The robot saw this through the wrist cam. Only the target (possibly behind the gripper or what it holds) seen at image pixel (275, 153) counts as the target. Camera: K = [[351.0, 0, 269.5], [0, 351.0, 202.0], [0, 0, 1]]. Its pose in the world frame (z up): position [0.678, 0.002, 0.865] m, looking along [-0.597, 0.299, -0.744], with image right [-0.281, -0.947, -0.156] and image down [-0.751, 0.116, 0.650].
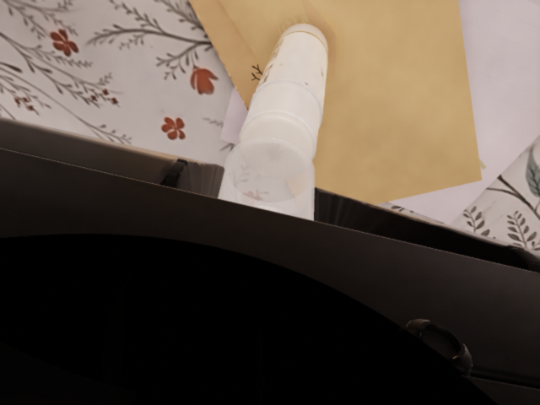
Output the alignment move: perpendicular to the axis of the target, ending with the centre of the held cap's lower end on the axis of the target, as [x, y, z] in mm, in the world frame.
[3.3, -2.0, 0.0]
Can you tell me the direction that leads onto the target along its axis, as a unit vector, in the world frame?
[0.00, 0.00, -1.00]
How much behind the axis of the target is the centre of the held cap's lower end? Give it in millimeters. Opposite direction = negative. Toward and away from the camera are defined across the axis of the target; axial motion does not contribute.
+3.8
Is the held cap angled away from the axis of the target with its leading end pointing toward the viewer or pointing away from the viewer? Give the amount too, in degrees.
4.5° toward
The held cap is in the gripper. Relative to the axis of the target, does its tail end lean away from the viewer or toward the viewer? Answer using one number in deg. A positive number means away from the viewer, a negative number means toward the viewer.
+4.5
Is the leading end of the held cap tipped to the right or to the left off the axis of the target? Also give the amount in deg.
5.4° left
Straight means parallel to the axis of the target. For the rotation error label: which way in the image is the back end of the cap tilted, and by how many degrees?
Right, 5.4°
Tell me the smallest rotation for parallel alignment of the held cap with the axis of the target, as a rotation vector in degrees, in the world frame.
[-3, 7, 0]
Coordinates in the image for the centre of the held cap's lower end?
(269, 173)
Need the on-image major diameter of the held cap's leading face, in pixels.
90
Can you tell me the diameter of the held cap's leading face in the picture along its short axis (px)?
67
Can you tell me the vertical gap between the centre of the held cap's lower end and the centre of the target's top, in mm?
4.7
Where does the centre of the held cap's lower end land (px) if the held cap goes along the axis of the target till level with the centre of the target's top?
(271, 163)
